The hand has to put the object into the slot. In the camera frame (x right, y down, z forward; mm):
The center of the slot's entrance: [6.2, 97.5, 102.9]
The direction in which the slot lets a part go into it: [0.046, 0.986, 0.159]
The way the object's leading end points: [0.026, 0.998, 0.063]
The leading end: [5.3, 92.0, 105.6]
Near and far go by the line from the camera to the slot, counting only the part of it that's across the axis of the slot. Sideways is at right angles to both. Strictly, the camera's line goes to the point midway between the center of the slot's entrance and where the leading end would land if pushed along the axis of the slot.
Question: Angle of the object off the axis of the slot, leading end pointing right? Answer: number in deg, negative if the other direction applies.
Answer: -1

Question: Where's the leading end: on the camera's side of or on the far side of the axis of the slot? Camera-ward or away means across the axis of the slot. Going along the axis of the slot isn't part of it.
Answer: far side

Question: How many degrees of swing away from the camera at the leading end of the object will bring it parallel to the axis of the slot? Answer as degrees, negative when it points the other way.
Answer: 6

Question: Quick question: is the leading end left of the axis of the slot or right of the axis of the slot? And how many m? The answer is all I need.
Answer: left, 0.0007 m
